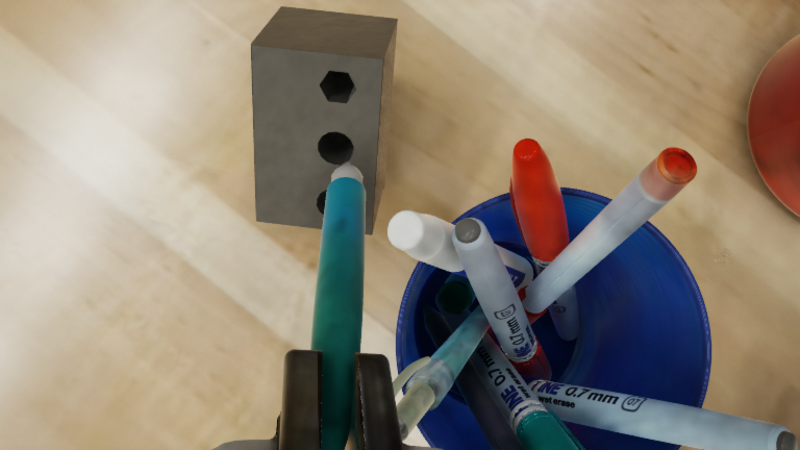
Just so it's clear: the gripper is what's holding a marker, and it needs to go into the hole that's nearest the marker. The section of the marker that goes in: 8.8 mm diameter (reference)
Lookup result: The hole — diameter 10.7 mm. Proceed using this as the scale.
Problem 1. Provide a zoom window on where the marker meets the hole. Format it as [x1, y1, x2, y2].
[280, 130, 410, 260]
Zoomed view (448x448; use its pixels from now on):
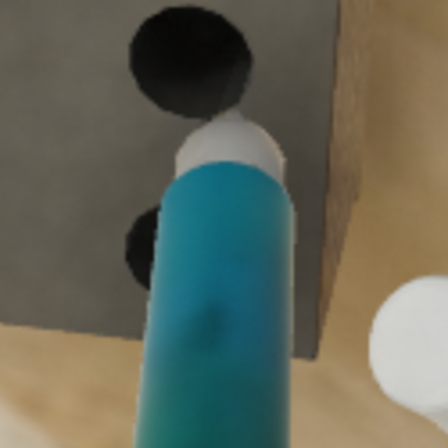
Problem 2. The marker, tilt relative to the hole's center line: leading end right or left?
Left
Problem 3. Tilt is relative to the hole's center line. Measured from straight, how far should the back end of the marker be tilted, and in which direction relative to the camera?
3°, toward the camera
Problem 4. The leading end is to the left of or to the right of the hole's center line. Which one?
Right
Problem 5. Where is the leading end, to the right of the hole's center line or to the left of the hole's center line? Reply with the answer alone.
Right
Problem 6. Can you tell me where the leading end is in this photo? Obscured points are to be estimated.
(234, 113)
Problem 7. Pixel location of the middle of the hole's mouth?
(191, 62)
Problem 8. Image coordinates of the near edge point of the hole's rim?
(209, 9)
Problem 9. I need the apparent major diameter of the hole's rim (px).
127
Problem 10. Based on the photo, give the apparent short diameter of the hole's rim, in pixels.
109
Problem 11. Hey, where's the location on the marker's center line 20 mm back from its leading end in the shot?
(224, 254)
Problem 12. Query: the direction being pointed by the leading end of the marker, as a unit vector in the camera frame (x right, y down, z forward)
[-0.02, -0.61, 0.79]
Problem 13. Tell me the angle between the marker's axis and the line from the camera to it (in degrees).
33
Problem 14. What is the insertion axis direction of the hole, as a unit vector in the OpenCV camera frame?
[0.10, -0.53, 0.84]
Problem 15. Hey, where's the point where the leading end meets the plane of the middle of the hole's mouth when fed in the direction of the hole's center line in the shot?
(243, 85)
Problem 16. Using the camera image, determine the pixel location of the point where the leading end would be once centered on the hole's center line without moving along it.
(180, 90)
